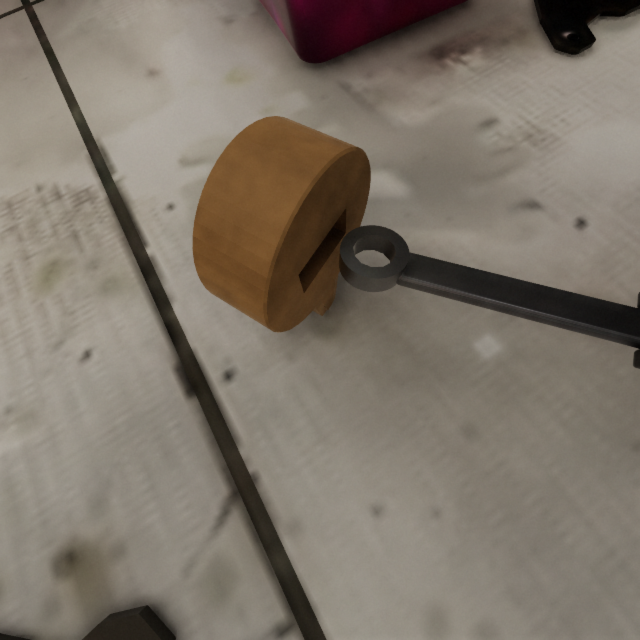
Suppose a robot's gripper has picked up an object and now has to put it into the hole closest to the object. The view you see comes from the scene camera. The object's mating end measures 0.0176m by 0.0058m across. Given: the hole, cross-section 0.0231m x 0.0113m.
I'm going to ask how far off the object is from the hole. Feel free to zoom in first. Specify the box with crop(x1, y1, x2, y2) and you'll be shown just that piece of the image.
crop(250, 90, 610, 450)
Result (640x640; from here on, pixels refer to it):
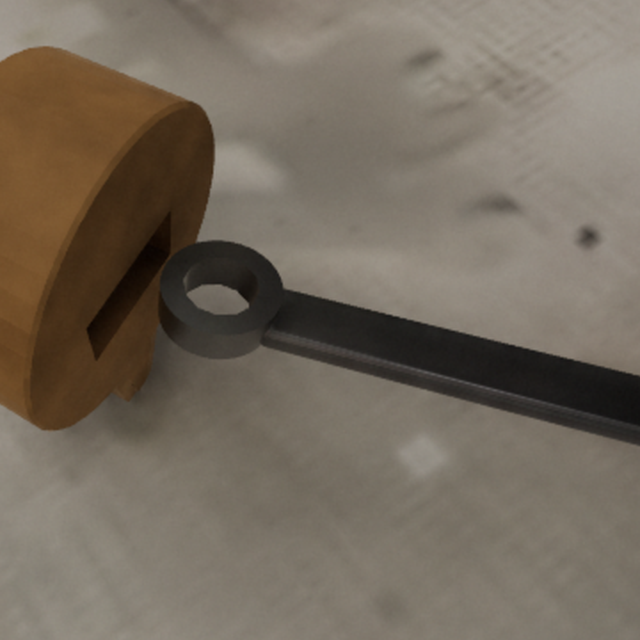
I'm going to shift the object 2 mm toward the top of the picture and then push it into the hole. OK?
Not yet. That move goes the wrong way. Tilt the object's tail end 12.7° toward the bottom of the picture and 6.8° toward the viewer, pivoting on its leading end. Turn it 10.6° anticlockwise, as seen from its tail end. Move the object 2 mm toward the bottom of the picture. Then push it straight in.
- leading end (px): [161, 284]
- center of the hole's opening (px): [132, 287]
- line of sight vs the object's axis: 81.3°
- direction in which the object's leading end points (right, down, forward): [-0.95, -0.27, 0.16]
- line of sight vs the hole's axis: 71.4°
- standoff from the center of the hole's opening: 4 mm
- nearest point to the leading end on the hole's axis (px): [154, 299]
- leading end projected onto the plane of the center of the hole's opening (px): [138, 272]
